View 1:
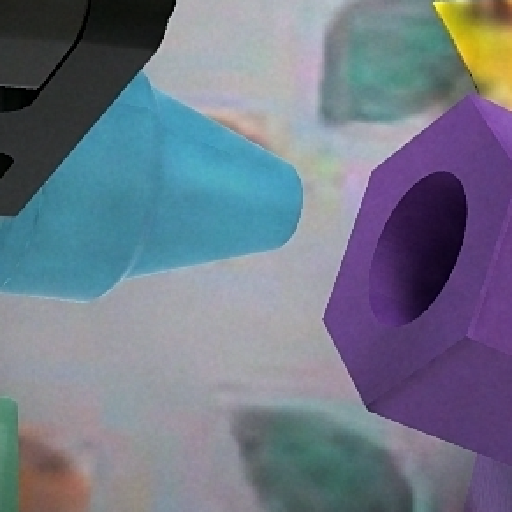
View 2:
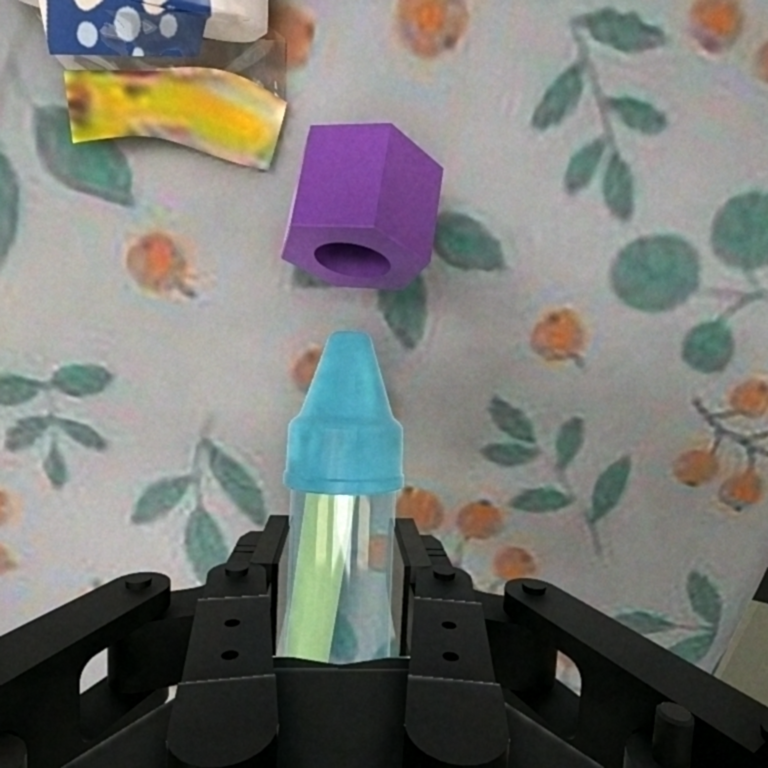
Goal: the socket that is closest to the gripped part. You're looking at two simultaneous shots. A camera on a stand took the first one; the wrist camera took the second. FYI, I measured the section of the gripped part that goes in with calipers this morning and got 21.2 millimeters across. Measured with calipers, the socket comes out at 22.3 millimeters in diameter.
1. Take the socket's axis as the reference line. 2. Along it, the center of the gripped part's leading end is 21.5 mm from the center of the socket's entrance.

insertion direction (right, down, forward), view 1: [0.79, 0.34, 0.51]
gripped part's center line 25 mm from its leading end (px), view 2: [346, 422]
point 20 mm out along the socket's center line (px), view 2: [341, 326]
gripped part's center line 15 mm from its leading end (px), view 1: [179, 190]
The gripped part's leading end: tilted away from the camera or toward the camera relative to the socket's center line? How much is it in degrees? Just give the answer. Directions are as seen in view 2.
toward, 10 deg
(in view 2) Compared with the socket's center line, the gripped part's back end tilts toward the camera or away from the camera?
away
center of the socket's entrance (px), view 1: [417, 249]
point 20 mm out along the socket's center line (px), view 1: [293, 196]
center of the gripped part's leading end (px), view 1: [286, 206]
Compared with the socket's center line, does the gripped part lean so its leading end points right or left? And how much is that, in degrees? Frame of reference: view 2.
left, 7 deg
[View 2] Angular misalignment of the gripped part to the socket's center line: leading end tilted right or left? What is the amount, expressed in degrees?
left, 7 deg
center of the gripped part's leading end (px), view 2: [350, 333]
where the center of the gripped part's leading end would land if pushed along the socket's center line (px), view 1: [420, 263]
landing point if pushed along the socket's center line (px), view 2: [362, 262]
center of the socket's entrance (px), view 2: [352, 261]
